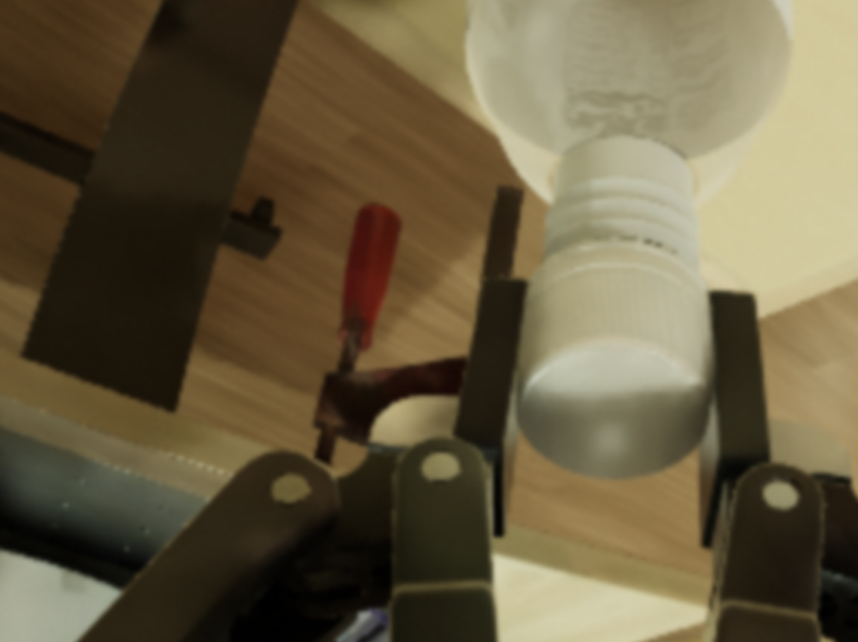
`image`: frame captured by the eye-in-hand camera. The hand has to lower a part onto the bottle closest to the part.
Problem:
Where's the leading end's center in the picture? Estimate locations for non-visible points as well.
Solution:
(617, 317)

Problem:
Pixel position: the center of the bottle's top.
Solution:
(620, 281)

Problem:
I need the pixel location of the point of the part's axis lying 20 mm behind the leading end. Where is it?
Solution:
(613, 401)

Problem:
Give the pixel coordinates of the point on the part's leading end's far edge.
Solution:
(614, 388)

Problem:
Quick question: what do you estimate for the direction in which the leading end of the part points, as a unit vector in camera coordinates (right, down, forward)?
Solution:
[0.00, -0.62, 0.78]

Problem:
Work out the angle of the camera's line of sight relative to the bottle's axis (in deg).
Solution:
55.8 degrees

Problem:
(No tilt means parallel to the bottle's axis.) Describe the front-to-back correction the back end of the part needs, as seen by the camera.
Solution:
Leaning away from the camera

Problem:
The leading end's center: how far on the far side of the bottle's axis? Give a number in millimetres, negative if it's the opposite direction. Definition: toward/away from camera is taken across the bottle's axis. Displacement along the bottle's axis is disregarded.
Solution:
0.6

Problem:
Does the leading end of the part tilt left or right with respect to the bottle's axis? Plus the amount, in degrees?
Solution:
right, 0.6 degrees
